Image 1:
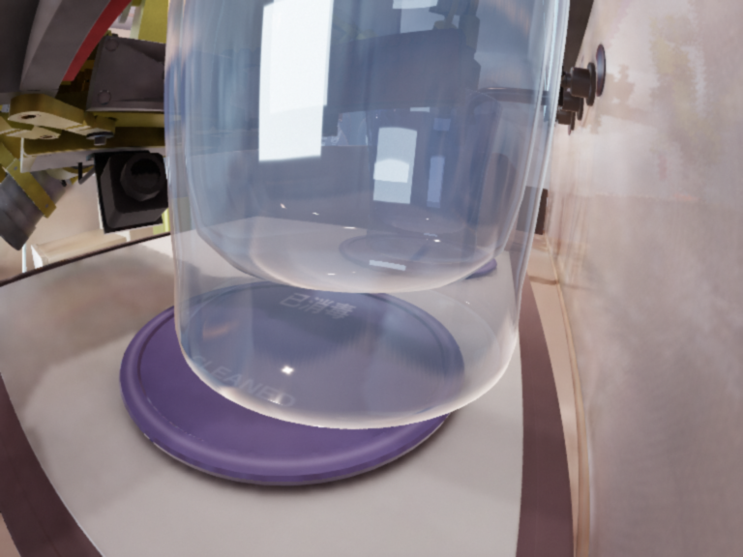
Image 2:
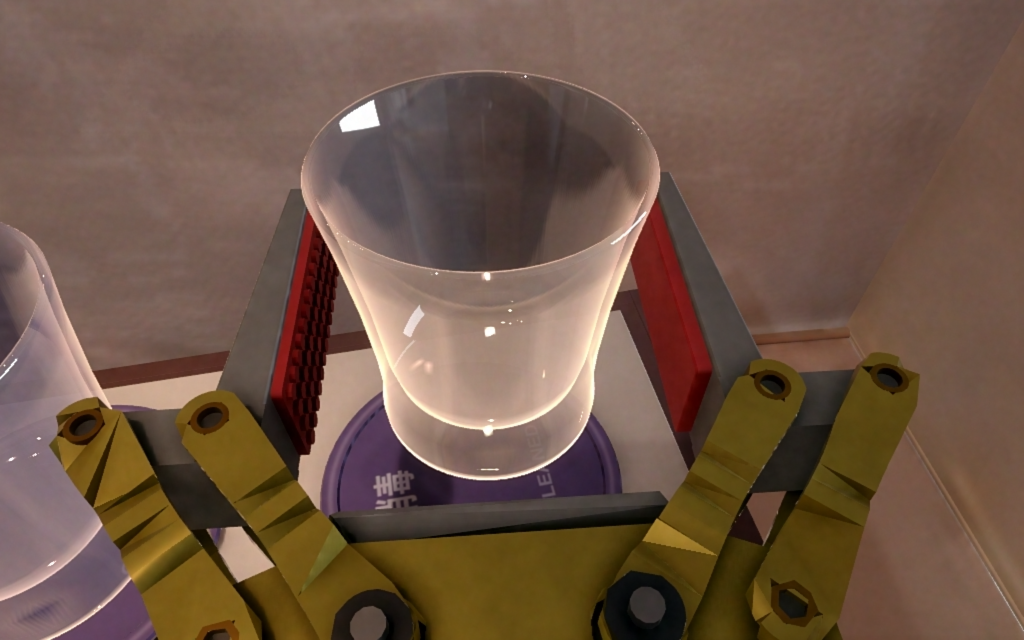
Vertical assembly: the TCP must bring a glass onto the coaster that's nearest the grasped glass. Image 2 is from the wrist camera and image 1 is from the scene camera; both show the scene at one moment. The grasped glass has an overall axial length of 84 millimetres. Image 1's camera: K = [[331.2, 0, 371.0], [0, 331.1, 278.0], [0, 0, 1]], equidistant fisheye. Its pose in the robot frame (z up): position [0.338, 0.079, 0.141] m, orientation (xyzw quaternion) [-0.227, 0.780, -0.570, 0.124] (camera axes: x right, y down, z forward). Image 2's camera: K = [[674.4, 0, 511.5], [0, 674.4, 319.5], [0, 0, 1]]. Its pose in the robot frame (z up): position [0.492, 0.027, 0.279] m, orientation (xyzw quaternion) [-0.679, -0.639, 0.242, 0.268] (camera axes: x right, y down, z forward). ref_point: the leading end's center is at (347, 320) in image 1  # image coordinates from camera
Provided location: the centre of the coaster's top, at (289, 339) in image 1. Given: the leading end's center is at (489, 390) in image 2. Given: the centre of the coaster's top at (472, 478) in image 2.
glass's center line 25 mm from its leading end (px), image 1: (353, 188)
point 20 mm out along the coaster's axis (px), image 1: (287, 265)
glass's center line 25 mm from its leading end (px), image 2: (487, 336)
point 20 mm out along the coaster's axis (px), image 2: (470, 442)
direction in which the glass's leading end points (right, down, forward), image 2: [-0.01, 0.67, 0.74]
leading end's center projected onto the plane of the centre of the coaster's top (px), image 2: (489, 417)
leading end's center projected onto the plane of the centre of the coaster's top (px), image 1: (344, 380)

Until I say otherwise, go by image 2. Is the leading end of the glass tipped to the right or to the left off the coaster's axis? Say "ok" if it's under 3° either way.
ok

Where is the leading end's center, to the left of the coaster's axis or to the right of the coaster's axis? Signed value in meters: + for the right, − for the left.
0.0060

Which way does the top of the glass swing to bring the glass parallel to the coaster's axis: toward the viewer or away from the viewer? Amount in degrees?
0°

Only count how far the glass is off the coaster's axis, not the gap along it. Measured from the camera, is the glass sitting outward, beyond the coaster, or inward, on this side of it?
Outward

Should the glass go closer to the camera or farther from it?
Closer
